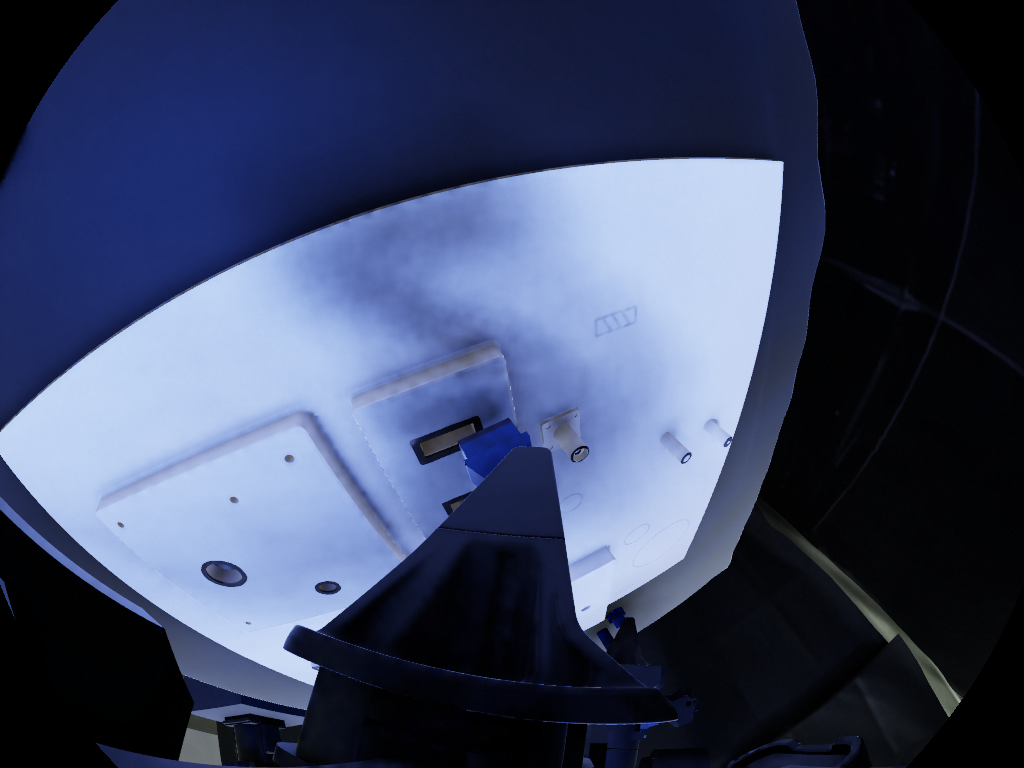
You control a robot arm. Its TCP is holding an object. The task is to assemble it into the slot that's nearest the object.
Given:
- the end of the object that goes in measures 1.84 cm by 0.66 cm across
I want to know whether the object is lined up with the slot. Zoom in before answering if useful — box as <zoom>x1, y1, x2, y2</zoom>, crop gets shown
<zoom>350, 280, 580, 510</zoom>
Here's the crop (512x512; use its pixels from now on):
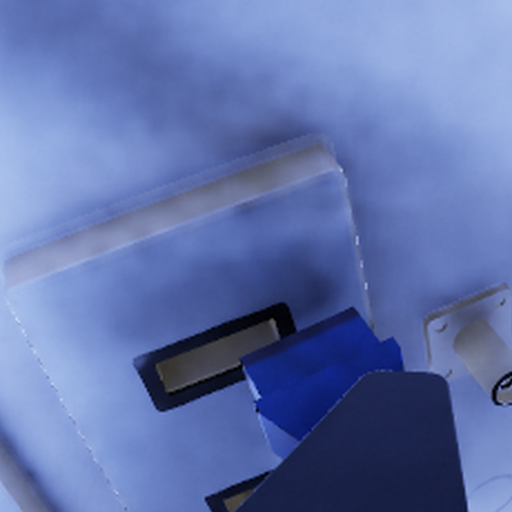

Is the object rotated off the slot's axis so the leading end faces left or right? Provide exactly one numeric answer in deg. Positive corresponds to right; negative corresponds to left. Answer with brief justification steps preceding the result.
Leading end at (301, 346)
10 mm back along its center line: (330, 392)
If it were straight, that would be at (325, 390)
The difference has a component of 3.9 px right
At about 7.21 px/mm, that's 3.9 / 7.21 = 0.5 mm
Its rear end leans asin(0.5 / 10) = 3° that way, so its leading end points left
Final answer: -3

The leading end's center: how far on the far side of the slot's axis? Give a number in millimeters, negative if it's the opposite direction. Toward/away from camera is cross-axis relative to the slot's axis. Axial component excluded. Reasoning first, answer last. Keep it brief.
Leading end at (301, 346), slot at (220, 358)
Gap along the axis ≈ 5.7 mm
Pushed straight in, it lands at (288, 323)
Its miss has a component of 2.0 px towards the camera
Scale that way ≈ 4.88 px/mm
Offset = 2.0 / 4.88 = 0.4 mm
Final answer: -0.4

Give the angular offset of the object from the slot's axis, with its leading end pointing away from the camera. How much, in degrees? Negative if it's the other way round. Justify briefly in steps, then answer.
If it were straight, the object would be seen about 44° from end-on
It's seen about 49° from end-on
Its rear end leans 49 - 44 = 5° away from the camera, so its leading end points towards the camera
Final answer: -5

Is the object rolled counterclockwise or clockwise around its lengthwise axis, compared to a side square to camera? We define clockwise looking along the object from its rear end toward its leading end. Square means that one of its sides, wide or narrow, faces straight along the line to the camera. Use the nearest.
Clockwise
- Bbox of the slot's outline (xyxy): [153, 317, 285, 397]
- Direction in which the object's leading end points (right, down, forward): [-0.45, -0.55, 0.70]
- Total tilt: 6°
